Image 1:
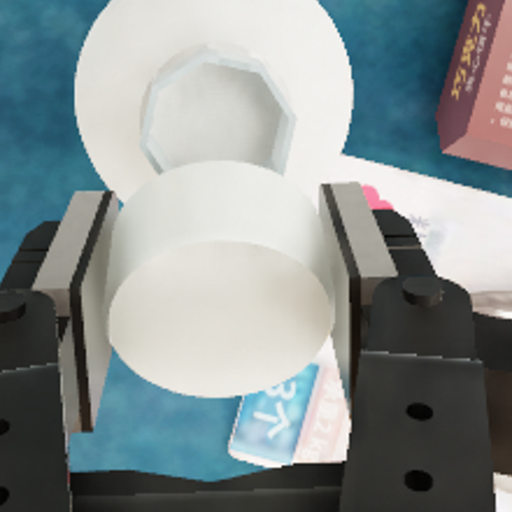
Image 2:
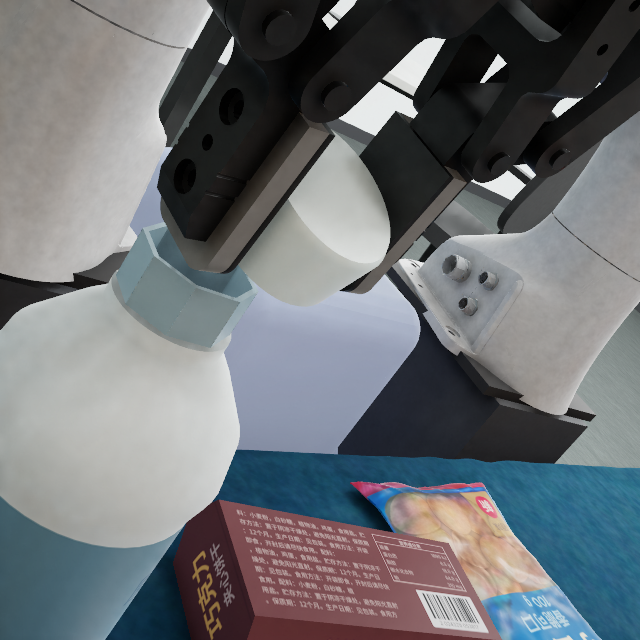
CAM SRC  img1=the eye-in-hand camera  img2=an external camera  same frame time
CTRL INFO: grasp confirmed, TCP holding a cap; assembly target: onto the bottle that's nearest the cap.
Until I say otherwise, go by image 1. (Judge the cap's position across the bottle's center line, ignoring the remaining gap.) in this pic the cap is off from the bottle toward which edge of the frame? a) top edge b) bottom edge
b
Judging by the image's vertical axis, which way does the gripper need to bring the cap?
Up
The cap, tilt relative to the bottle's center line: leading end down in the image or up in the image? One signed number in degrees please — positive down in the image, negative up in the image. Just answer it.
-25
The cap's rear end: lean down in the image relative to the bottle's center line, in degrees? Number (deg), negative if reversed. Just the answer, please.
25
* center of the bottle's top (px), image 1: (217, 132)
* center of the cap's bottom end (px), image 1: (218, 245)
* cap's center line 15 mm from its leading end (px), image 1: (220, 312)
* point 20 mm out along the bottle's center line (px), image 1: (220, 155)
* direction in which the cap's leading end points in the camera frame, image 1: [-0.04, -0.51, 0.86]
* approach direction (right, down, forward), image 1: [-0.04, -0.10, 0.99]
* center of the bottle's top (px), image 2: (201, 260)
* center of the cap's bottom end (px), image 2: (276, 230)
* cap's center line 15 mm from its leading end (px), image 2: (326, 195)
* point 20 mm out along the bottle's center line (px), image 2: (244, 190)
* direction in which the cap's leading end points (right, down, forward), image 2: [-0.70, 0.42, 0.57]
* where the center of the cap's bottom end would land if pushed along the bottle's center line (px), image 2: (230, 301)
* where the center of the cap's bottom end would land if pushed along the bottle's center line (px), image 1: (216, 212)
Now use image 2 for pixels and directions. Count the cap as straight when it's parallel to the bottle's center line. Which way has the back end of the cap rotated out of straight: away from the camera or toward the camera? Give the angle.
Toward the camera, 19°
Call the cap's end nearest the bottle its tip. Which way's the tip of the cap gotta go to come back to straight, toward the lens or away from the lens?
Toward
